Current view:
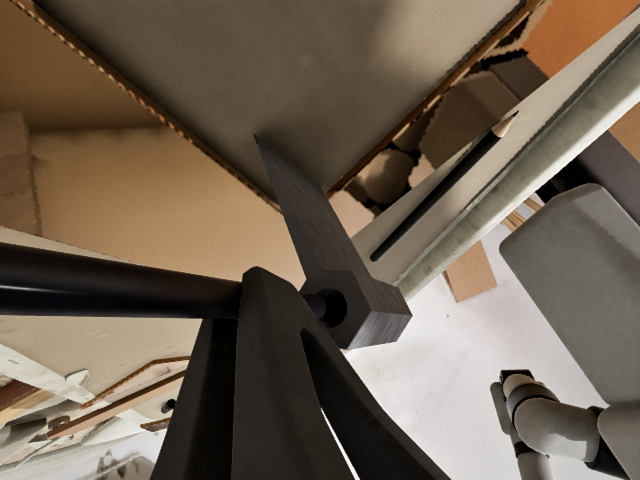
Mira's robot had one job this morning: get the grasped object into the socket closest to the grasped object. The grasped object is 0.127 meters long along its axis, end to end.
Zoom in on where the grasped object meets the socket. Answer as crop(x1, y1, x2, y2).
crop(280, 270, 380, 370)
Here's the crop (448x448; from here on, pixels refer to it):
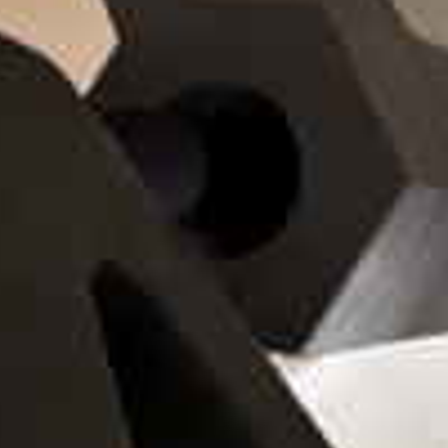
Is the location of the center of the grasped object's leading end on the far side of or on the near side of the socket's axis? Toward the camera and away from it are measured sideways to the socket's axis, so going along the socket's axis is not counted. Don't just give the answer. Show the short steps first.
Leading end at [162, 168], socket at [217, 169]
Gap along the axis ≈ 2.2 mm
Pushed straight in, it lands at [176, 170]
Its miss has a component of 41.2 px to the far side
Scale that way ≈ 14.28 px/mm
Offset = 41.2 / 14.28 = 2.9 mm
Answer: Far side
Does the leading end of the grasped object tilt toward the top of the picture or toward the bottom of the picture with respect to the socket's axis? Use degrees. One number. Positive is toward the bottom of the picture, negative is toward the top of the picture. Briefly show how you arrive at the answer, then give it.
Leading end at [162, 168]
10 mm back along its center line: [89, 161]
If it were straight, that would be at [89, 161]
The difference has a component of 0.3 px toward the bottom of the picture
At about 17.51 px/mm, that's 0.3 / 17.51 = 0.0 mm
Its tail end leans asin(0.0 / 10) = 0° that way
Answer: 0
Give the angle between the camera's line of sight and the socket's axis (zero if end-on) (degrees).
23°
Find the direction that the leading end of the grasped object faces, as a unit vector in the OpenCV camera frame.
[0.41, 0.20, 0.89]
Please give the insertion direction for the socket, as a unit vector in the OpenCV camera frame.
[0.41, 0.20, 0.89]
